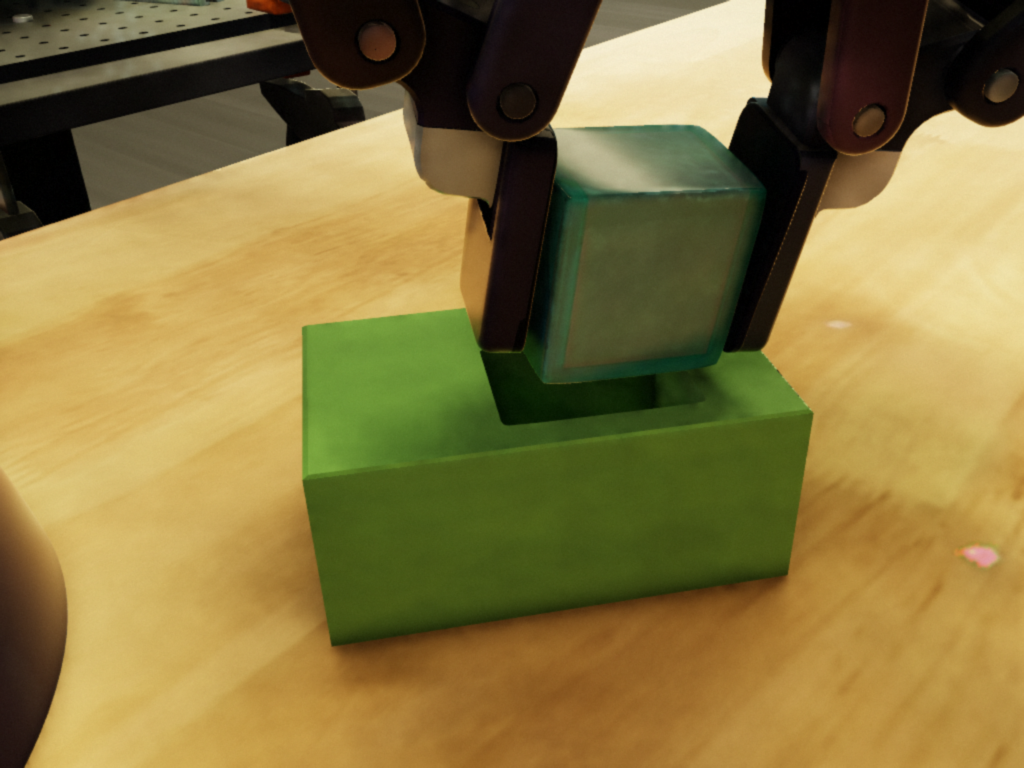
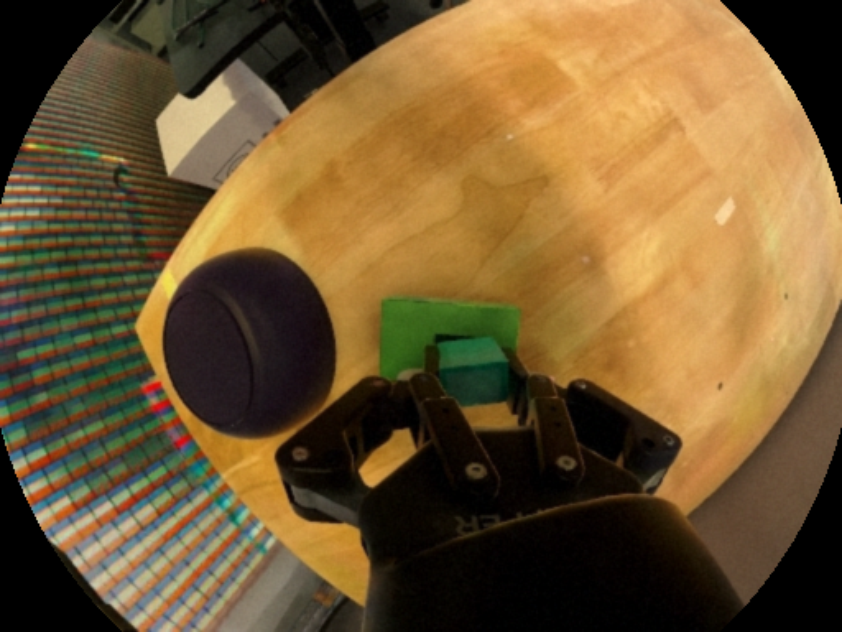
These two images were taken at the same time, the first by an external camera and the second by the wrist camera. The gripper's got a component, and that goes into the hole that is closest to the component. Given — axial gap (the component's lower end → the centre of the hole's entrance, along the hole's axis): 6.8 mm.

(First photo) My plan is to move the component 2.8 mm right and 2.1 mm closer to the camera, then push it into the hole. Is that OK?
Not yet. That move goes the wrong way. Swing the component's rear end 9 deg left and 7 deg farther from the camera, pivoting on its leading end. Twist it 9 deg clockwise, as seen from its rear end. Move the component 2.8 mm left and 2.1 mm closer to the camera. Then push it straight in.

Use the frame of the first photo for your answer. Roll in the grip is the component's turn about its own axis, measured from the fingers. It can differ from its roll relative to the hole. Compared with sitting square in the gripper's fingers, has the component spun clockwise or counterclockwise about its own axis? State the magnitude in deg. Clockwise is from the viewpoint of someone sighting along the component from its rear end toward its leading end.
Counterclockwise, 9 deg
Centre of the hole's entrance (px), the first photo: (587, 374)
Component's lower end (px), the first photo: (603, 335)
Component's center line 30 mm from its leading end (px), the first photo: (637, 180)
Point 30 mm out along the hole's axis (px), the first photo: (589, 215)
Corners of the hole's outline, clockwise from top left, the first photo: (478, 350), (658, 329), (707, 401), (503, 427)
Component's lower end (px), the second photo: (466, 358)
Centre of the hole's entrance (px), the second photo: (460, 357)
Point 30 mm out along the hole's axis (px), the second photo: (460, 372)
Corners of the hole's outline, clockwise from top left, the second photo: (433, 333), (491, 338), (486, 380), (430, 375)
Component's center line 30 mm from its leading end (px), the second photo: (473, 384)
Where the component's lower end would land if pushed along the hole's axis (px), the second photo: (466, 355)
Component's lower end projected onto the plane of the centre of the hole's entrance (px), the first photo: (602, 368)

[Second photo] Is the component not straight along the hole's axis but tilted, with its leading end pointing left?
Yes

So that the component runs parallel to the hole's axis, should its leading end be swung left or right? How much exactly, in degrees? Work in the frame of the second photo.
Right, 6 deg
